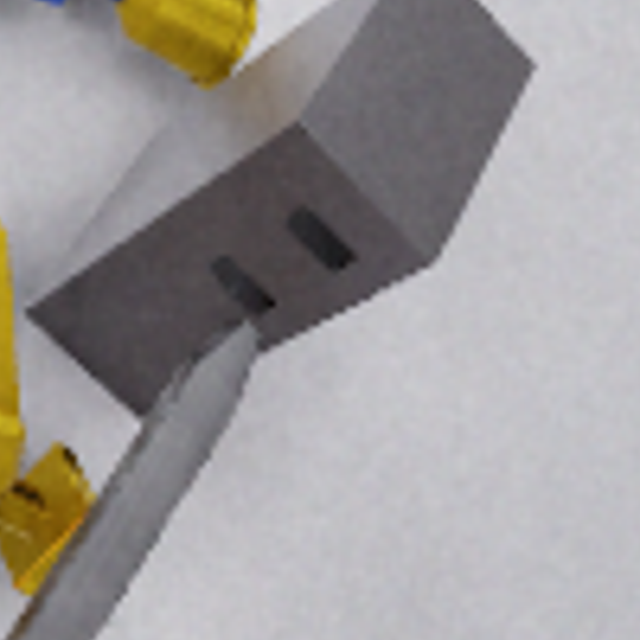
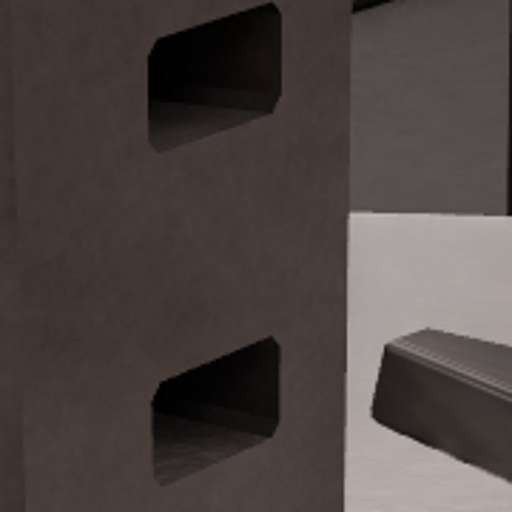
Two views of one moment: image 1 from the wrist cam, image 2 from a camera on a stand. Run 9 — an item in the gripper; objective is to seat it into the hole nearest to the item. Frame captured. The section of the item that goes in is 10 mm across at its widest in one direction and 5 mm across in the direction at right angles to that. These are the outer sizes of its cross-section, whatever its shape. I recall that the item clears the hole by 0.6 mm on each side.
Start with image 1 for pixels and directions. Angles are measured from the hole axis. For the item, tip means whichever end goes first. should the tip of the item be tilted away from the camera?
yes

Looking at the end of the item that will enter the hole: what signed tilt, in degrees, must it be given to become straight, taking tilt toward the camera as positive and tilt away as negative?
-8°

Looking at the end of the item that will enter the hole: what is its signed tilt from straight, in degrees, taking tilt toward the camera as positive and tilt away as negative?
8°

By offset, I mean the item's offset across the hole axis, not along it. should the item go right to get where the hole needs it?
no

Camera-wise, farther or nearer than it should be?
Nearer

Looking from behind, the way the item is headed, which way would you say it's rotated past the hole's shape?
Clockwise.

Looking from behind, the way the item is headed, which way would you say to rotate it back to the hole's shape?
Counterclockwise.
